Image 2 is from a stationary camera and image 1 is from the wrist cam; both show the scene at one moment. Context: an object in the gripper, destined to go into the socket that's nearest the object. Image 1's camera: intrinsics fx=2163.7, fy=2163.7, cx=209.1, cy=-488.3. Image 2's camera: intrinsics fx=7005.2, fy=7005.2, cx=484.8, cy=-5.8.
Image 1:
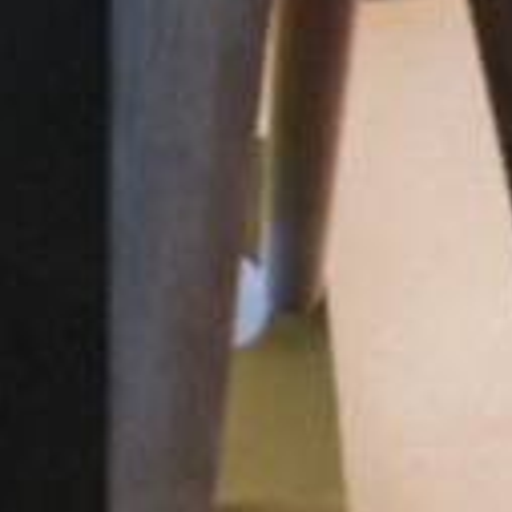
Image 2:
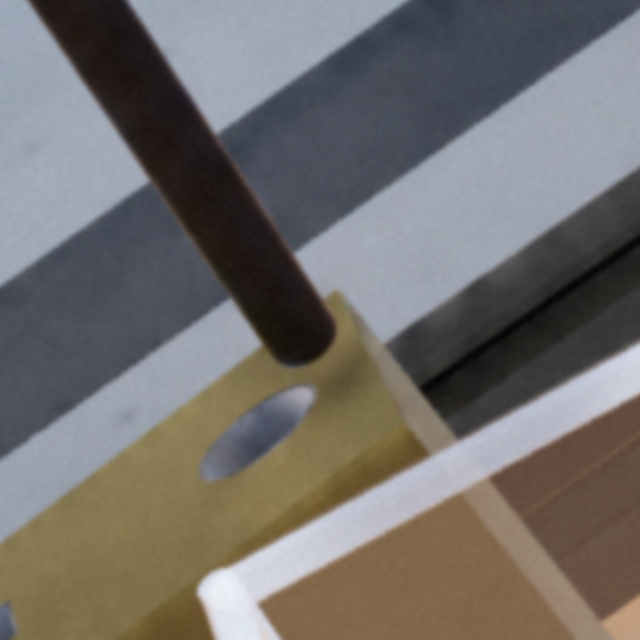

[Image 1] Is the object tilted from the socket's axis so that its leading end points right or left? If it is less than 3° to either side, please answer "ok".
Left

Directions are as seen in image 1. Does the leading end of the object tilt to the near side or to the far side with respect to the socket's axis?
Far side

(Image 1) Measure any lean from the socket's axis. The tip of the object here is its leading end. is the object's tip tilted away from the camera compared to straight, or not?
yes

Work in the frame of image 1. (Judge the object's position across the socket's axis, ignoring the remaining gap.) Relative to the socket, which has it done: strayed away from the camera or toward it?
toward
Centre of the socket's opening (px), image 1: (212, 300)
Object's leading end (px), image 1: (290, 293)
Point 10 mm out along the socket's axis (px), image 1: (204, 236)
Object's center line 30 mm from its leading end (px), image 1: (308, 92)
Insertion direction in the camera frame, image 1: [0.06, 0.73, 0.68]
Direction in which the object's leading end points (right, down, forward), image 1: [-0.02, 0.72, 0.70]
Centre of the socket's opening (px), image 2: (257, 432)
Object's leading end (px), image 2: (314, 353)
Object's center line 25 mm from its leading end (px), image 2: (112, 51)
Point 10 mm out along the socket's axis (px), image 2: (167, 319)
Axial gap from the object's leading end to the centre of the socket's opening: 2 mm
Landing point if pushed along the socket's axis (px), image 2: (335, 381)
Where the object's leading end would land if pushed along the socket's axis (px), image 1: (291, 308)
